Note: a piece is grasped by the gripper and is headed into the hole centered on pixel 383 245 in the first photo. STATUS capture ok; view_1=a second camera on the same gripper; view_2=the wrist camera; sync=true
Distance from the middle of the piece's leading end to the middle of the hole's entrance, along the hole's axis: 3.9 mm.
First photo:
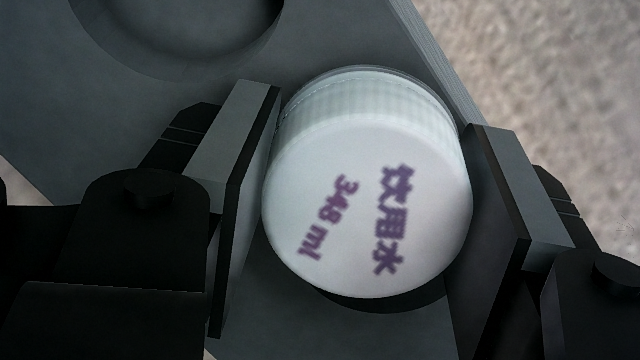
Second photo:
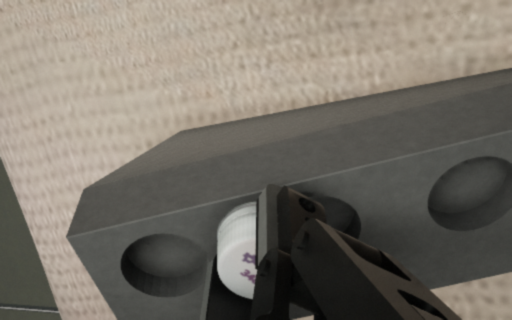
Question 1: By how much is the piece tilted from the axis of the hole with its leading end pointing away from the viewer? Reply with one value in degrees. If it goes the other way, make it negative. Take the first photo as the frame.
4
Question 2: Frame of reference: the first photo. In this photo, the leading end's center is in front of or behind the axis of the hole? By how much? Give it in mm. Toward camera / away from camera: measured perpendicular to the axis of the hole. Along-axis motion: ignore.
21.7 mm in front
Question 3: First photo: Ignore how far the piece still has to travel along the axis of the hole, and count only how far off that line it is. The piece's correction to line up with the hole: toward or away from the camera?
Away
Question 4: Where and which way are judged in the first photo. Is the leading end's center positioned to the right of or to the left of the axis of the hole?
Left
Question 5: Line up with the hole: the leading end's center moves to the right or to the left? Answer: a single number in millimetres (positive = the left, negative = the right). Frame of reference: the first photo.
-2.9
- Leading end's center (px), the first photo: [364, 155]
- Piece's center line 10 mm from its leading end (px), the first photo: [363, 183]
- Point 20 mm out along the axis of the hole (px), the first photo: [388, 320]
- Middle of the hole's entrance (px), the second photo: [315, 232]
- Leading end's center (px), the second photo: [259, 234]
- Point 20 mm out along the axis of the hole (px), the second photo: [324, 270]
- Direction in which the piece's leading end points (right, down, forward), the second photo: [0.01, -0.55, 0.84]
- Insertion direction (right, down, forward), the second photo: [-0.06, -0.55, 0.83]
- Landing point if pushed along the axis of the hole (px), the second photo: [259, 227]
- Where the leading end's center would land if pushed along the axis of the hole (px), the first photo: [364, 144]
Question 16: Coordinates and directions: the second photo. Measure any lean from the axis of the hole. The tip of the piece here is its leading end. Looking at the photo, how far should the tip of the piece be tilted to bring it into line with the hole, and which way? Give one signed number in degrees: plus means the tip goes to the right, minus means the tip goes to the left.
-4°
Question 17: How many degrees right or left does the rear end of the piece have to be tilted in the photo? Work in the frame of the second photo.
4° right.
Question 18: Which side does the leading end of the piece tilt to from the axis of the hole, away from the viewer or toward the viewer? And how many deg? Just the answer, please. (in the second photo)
1° away
